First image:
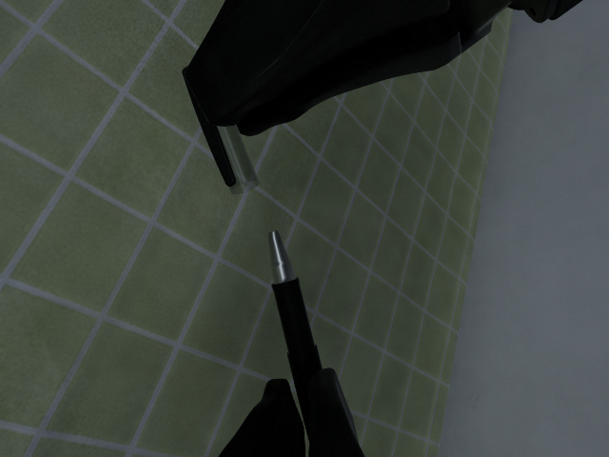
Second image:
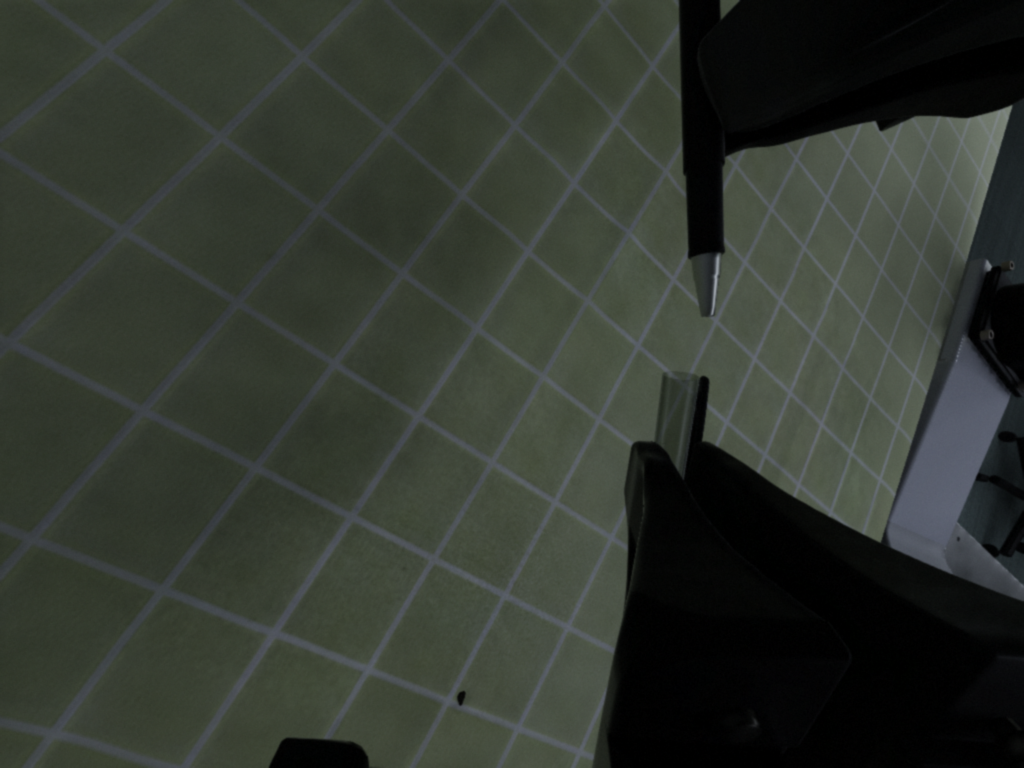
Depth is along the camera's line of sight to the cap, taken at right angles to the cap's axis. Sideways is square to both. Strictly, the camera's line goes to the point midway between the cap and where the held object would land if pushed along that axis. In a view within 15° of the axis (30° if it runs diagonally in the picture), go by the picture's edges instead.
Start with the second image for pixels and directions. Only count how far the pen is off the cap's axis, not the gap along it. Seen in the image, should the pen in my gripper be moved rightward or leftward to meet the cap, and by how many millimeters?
Leftward, 4 mm
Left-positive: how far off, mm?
-4 mm
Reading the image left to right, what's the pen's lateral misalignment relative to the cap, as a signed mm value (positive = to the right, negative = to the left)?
+4 mm
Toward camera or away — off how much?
3 mm toward the camera.
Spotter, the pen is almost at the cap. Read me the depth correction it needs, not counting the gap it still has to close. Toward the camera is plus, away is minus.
-3 mm
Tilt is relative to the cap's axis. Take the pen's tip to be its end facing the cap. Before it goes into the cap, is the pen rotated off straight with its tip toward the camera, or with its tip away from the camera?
It's rotated with its tip toward the camera.
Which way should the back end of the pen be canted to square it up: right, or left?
It should be canted right.
